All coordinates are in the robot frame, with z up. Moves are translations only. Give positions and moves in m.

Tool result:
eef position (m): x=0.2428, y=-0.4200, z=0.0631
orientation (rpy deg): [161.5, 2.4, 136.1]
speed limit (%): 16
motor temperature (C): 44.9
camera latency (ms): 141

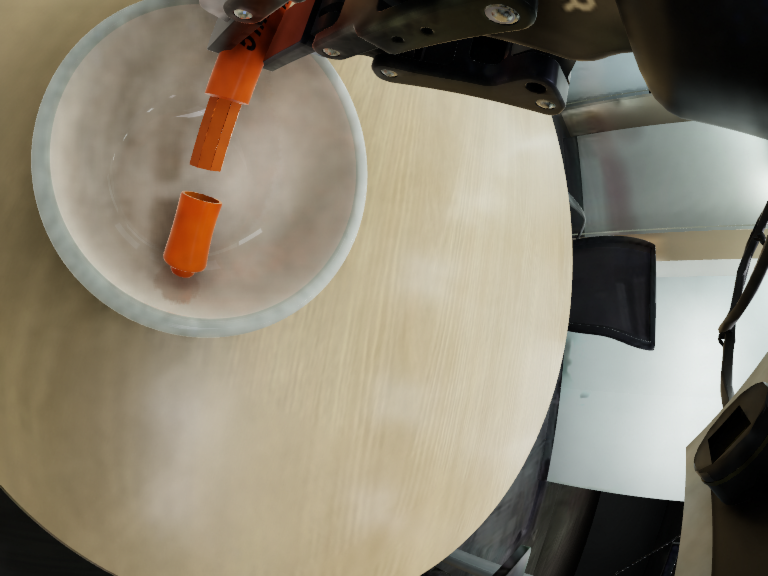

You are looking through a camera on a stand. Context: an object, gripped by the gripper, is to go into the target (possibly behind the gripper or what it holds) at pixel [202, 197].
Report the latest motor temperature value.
44.9 C
